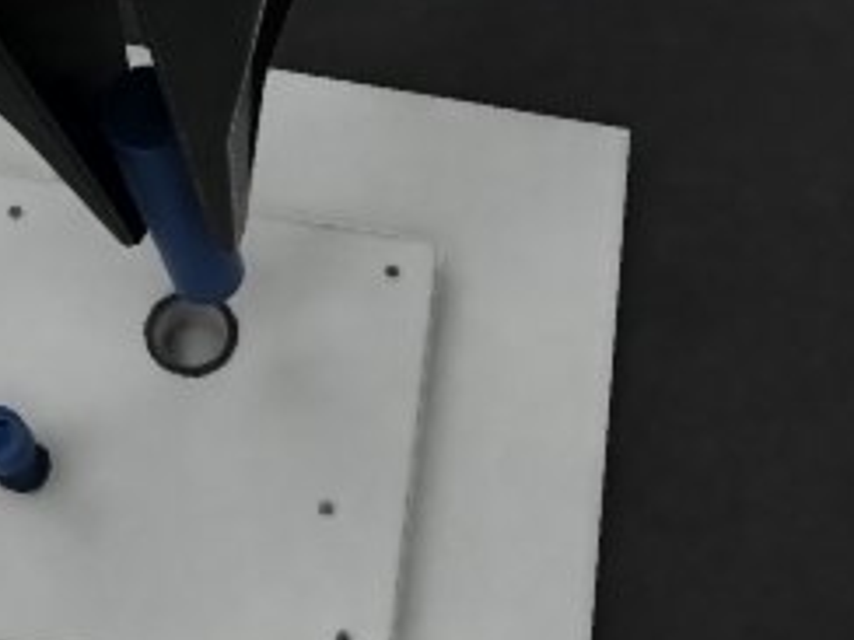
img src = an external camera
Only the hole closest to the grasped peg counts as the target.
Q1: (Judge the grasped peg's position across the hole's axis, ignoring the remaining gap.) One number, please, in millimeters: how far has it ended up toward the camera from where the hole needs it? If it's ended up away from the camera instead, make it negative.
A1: -3 mm
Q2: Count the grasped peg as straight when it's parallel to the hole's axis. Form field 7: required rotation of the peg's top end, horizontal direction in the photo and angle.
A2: Right, 4°
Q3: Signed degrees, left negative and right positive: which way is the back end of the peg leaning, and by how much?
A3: -4°
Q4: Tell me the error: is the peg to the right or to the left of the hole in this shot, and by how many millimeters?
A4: To the right, 7 millimeters
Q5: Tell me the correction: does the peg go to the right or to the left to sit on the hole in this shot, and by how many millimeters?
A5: To the left, 7 millimeters
